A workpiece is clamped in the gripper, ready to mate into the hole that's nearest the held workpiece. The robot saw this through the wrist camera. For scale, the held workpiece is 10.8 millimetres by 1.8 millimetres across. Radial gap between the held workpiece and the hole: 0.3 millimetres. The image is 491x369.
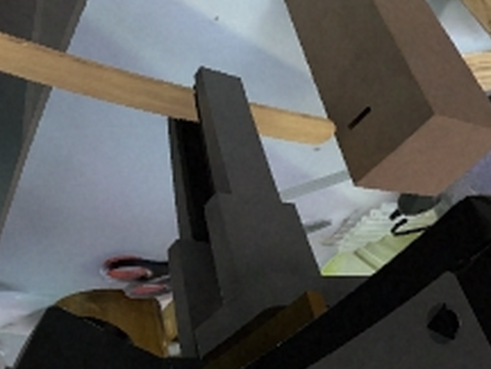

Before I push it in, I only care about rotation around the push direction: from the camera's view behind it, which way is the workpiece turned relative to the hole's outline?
Counterclockwise
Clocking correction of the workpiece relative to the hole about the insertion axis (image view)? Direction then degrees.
CW 11 deg
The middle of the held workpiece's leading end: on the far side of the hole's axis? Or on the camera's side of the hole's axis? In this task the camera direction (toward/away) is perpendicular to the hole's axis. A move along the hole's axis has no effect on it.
far side
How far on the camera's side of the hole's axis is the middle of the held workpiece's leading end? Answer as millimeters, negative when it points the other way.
-8
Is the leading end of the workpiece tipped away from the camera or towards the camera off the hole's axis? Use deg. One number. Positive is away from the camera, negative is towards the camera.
-3
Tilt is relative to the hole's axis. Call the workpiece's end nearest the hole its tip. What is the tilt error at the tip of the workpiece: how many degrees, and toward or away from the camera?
3° toward the camera
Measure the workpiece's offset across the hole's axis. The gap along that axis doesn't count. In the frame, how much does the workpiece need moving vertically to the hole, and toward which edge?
7 mm, toward the top edge
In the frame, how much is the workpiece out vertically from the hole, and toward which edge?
7 mm, toward the bottom edge
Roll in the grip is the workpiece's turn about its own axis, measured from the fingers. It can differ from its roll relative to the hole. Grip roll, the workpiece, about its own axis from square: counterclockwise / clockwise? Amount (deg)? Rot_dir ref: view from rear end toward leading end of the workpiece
counterclockwise, 7 degrees
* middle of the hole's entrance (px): x=359, y=118
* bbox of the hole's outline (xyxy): [347, 105, 371, 131]
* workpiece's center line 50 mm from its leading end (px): x=200, y=107
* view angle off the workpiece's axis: 51 degrees
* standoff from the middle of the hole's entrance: 3 mm
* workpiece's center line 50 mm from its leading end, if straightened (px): x=205, y=101
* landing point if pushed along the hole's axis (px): x=338, y=135
